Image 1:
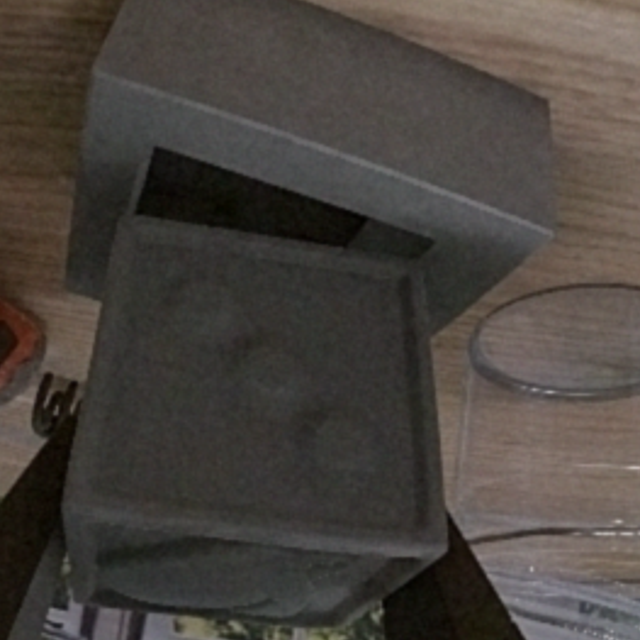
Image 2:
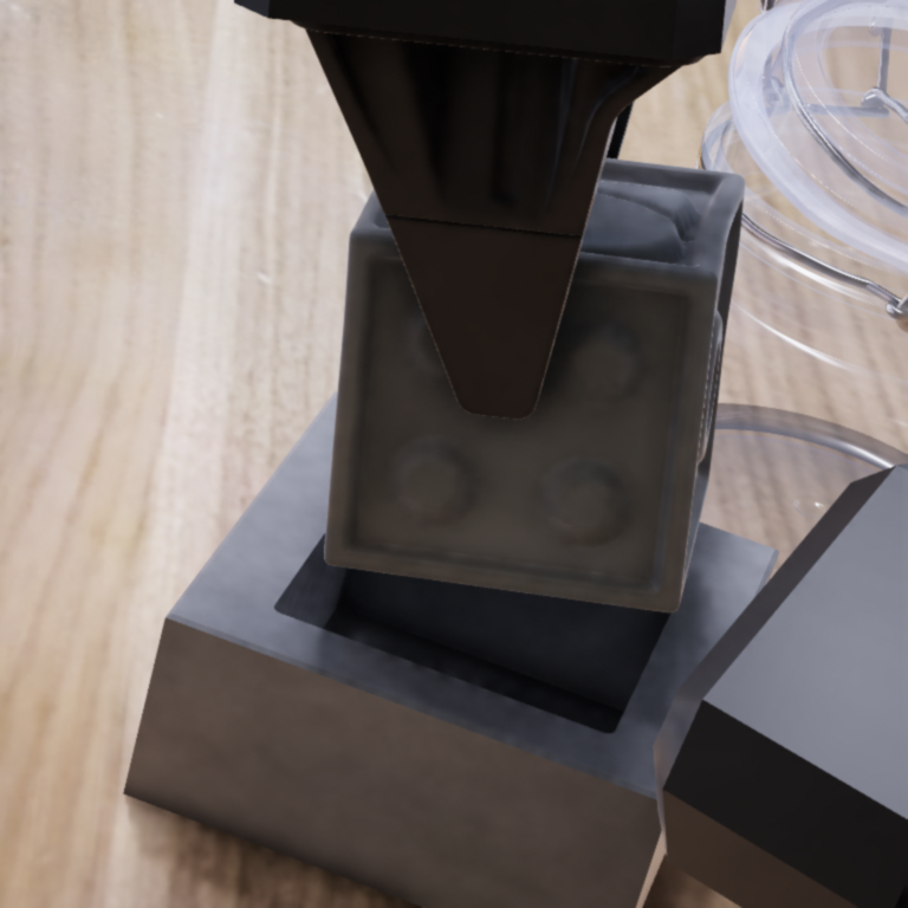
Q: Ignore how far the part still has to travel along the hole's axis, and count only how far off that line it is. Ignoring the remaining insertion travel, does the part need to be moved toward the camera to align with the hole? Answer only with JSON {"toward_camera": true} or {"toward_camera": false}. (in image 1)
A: {"toward_camera": true}
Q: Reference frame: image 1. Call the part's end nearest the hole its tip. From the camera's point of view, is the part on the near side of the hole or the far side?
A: The far side.
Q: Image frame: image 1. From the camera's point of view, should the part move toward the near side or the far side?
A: Toward the near side.
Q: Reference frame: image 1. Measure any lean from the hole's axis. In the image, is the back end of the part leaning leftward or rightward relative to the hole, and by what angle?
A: Rightward, 7°
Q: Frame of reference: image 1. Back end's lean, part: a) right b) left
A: a
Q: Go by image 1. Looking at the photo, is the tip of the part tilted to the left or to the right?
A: To the left.
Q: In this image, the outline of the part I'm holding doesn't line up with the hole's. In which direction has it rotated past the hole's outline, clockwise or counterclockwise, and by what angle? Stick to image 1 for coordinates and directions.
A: Counterclockwise, 6°.
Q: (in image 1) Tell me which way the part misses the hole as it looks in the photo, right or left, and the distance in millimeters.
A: Right, 1.4 millimeters
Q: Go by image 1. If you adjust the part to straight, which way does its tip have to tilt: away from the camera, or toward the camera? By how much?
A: Toward the camera, 10 degrees
